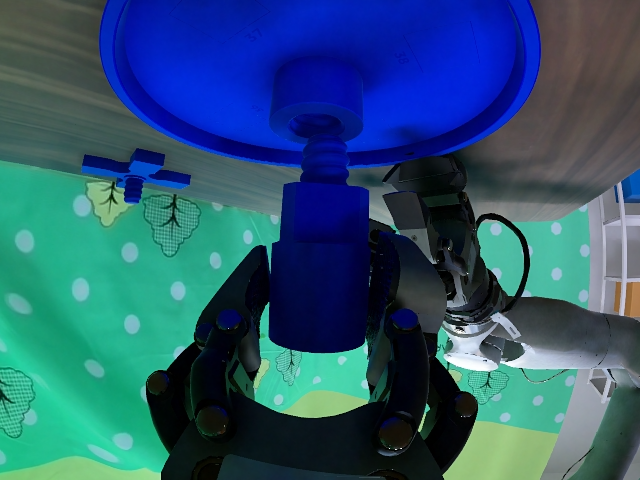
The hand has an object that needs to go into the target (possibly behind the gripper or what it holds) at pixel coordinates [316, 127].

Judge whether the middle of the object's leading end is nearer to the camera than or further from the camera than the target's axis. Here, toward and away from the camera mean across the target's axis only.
further
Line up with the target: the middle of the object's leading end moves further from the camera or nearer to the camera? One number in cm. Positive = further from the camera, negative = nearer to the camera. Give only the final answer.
-0.5
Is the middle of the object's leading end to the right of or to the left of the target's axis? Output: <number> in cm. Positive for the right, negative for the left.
0.5
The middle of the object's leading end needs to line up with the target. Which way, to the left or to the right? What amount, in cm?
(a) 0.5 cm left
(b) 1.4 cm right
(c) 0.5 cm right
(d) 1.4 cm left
a
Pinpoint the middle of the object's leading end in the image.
(326, 140)
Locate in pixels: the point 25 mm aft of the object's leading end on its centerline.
(323, 191)
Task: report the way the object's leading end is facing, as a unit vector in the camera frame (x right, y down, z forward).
[0.05, -1.00, 0.07]
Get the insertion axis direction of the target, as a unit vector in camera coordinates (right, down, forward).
[0.03, -1.00, 0.07]
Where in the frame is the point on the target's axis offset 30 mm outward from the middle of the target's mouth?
(313, 189)
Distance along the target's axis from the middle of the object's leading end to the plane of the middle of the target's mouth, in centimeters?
0.5 cm
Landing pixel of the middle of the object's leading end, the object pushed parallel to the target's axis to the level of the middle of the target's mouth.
(326, 132)
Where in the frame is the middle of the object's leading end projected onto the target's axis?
(316, 136)
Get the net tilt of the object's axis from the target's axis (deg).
1
